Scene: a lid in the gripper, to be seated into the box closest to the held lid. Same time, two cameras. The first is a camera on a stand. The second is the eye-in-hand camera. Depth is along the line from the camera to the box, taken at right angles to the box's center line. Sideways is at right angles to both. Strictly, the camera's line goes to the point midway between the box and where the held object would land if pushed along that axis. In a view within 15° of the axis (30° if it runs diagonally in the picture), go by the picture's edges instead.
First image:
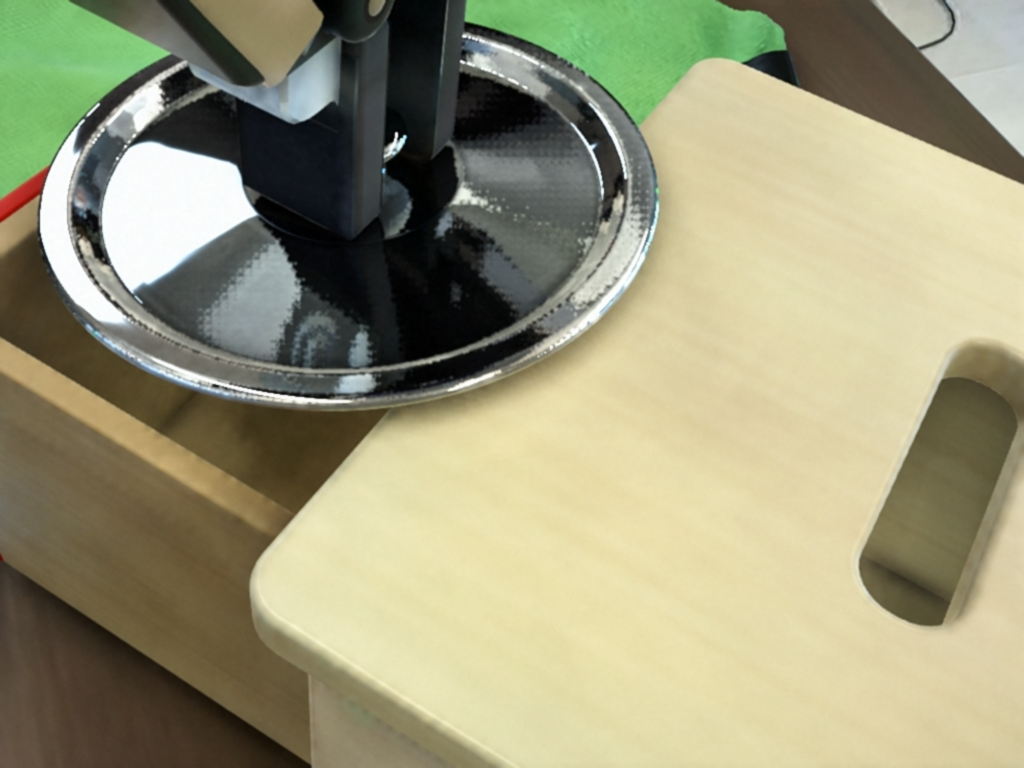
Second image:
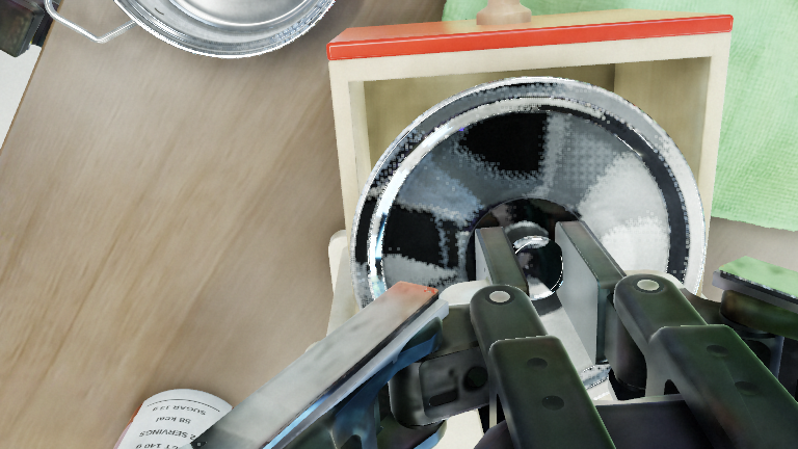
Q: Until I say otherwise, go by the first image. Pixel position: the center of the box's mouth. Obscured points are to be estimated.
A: (403, 271)
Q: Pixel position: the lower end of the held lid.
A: (355, 189)
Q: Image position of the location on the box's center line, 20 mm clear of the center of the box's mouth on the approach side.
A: (409, 186)
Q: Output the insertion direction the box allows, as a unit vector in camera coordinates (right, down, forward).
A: [-0.12, 0.62, 0.78]
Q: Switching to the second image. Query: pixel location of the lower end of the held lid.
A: (525, 255)
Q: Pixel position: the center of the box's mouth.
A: (528, 251)
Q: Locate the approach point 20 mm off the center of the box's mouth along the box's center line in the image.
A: (542, 280)
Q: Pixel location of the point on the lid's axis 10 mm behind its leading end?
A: (532, 266)
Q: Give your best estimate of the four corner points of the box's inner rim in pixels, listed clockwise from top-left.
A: (347, 81), (712, 55), (675, 391), (379, 410)
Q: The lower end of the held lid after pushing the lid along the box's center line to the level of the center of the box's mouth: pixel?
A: (512, 230)
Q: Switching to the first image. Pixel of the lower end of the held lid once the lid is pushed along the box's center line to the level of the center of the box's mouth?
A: (353, 268)
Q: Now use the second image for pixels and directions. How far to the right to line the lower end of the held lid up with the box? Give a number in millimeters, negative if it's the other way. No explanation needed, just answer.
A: 1
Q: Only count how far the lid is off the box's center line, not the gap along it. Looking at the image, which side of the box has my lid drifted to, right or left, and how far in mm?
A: Left, 1 mm
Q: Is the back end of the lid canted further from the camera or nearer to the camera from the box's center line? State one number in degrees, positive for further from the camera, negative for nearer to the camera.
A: -6
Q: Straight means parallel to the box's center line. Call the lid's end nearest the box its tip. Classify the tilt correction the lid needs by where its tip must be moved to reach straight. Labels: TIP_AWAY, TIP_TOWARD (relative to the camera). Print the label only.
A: TIP_TOWARD
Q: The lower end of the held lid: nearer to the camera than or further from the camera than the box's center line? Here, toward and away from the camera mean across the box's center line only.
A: nearer
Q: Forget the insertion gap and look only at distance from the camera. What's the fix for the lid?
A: Move it away from the camera.
